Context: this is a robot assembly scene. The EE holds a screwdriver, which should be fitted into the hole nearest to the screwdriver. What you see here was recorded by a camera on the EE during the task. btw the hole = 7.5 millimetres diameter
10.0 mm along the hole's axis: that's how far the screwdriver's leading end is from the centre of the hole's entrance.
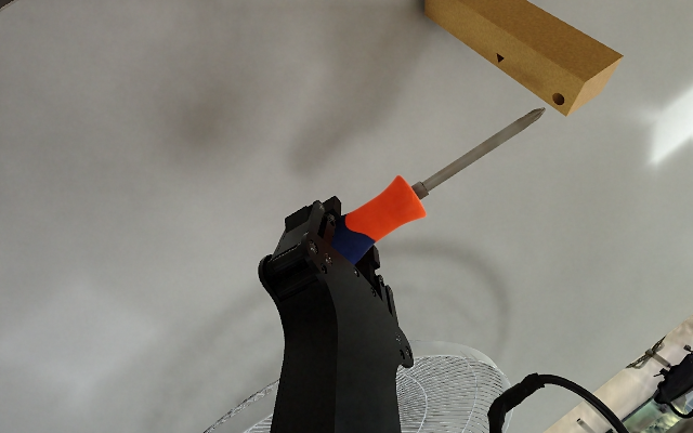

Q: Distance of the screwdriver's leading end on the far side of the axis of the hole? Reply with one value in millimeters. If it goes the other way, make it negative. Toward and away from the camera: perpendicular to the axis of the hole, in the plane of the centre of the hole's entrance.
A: -1
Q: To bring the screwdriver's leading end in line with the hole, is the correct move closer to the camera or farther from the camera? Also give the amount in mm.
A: Farther, 1 mm
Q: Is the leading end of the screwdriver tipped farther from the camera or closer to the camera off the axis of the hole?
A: Closer
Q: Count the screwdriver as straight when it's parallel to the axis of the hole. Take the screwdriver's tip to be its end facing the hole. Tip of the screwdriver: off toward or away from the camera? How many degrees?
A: Toward, 16°
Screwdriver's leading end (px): (544, 108)
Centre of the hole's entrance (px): (558, 99)
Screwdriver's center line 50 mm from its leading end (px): (463, 162)
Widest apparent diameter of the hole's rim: 14 px
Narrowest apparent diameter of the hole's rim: 11 px
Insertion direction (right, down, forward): [0.82, -0.56, 0.08]
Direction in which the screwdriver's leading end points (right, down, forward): [0.81, -0.55, -0.19]
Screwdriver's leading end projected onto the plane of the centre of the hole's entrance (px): (559, 98)
